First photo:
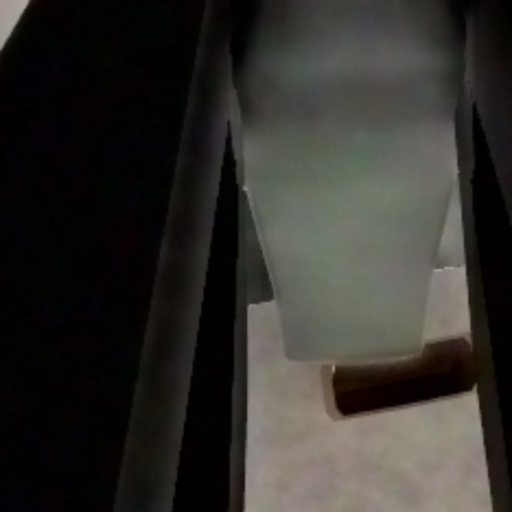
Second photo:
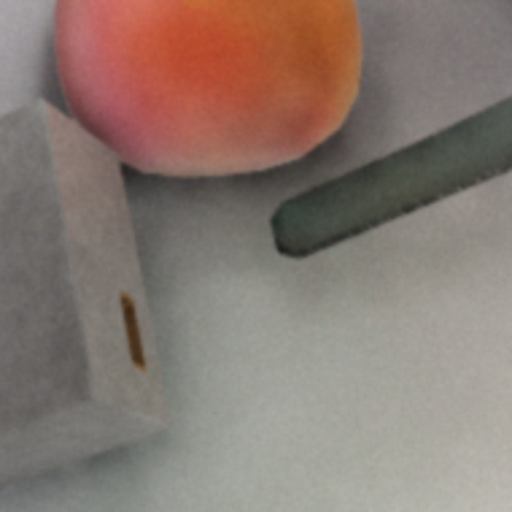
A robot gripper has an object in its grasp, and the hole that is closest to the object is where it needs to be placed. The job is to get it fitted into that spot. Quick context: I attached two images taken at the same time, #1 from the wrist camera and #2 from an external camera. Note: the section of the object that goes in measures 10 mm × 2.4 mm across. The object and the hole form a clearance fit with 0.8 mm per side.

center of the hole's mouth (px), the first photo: [403, 376]
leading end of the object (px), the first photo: [352, 346]
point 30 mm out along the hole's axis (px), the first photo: [422, 312]
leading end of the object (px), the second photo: [275, 237]
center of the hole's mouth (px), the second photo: [132, 330]
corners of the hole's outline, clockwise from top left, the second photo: [120, 294], [132, 301], [145, 367], [132, 361]
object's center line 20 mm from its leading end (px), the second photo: [397, 182]
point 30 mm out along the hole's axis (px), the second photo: [300, 263]
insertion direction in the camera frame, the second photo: [-0.84, 0.35, 0.41]
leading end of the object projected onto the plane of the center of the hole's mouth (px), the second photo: [123, 300]
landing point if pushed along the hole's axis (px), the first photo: [343, 402]
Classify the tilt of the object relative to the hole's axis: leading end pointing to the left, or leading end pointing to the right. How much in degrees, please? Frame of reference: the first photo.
2 deg right
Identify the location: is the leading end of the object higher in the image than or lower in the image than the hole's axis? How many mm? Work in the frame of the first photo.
2 mm lower
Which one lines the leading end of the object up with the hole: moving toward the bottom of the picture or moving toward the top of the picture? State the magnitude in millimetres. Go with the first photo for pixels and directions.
2 mm up
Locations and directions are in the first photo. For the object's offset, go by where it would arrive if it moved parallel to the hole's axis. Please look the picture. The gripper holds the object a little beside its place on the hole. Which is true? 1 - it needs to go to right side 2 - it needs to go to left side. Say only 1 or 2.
1
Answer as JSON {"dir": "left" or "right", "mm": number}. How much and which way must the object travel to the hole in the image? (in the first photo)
{"dir": "right", "mm": 5}
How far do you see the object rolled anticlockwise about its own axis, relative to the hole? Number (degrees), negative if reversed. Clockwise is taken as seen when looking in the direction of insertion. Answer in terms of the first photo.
-7
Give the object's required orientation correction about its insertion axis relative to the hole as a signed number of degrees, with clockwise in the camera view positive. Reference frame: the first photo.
-7°
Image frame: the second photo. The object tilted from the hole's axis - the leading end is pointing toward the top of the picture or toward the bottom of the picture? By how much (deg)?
1 deg down
